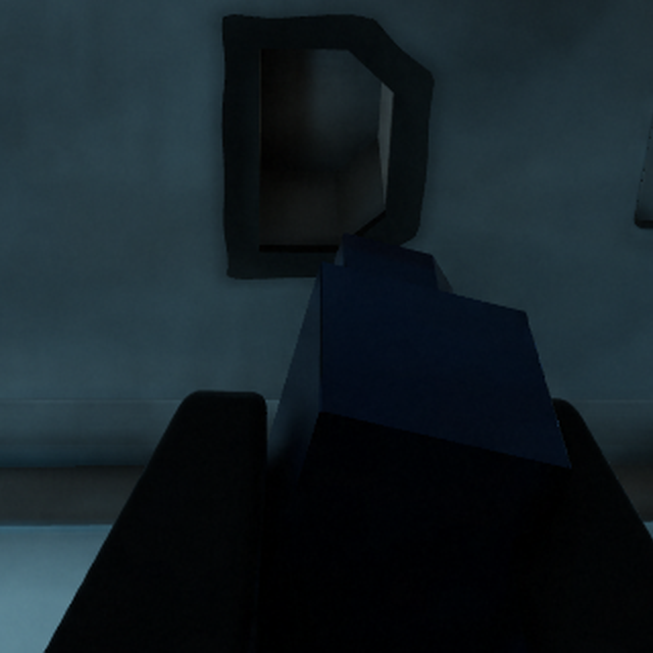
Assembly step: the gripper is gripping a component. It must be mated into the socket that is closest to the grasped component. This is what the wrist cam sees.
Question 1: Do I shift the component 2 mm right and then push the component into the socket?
No. That move goes the wrong way. Swing the component's tail end 14° away from the camera, pivoting on its leading end. Move the component 2 mm left. Then slide it straight in.
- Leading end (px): (367, 363)
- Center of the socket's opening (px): (325, 156)
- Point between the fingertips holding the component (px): (350, 446)
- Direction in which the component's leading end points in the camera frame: [-0.05, -0.39, 0.92]
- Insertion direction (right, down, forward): [-0.06, -0.60, 0.80]
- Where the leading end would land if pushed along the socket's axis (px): (352, 157)
